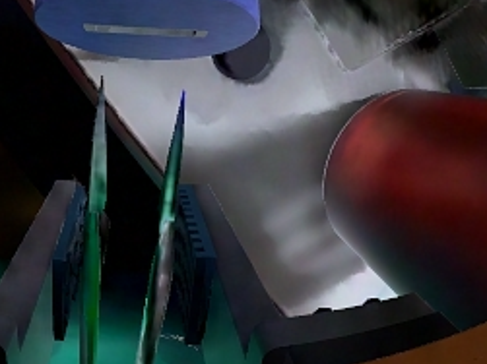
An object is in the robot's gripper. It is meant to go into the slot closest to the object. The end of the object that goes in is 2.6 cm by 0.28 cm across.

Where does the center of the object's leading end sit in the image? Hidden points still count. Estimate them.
(144, 80)
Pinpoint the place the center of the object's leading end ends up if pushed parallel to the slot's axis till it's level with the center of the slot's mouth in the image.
(146, 39)
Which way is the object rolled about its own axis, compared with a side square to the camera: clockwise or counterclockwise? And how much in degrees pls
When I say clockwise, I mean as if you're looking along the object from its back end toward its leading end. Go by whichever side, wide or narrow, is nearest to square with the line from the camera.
Clockwise, 12°
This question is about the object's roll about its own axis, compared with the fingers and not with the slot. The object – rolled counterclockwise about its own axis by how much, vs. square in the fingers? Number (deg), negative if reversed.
-11
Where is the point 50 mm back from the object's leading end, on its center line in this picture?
(128, 251)
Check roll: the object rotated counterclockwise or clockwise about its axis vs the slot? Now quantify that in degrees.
Clockwise, 12°
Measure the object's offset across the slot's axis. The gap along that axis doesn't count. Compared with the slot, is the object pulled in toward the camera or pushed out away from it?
Pushed out
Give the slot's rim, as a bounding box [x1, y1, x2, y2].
[94, 25, 196, 36]
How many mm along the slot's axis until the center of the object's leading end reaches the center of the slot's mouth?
13 mm
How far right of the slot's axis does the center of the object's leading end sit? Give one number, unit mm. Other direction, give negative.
0
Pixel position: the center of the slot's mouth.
(145, 31)
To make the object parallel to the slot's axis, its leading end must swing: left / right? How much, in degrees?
Left, 1°
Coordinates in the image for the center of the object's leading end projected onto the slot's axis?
(143, 74)
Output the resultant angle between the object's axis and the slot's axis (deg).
1°
